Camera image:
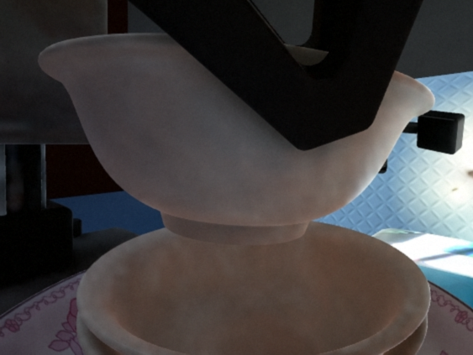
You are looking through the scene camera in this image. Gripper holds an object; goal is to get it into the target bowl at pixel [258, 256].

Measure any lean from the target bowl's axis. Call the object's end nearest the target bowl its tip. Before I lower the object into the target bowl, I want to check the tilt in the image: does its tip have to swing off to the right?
Yes
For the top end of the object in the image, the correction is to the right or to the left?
left
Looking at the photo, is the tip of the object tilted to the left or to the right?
To the left.
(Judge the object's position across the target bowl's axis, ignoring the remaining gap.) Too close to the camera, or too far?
Too close.
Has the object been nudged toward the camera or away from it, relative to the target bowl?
Toward it
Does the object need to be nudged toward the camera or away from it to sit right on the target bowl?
Away from it
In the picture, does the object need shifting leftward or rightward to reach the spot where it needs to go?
It needs shifting rightward.
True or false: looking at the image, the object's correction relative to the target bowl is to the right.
True
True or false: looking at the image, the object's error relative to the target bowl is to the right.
False
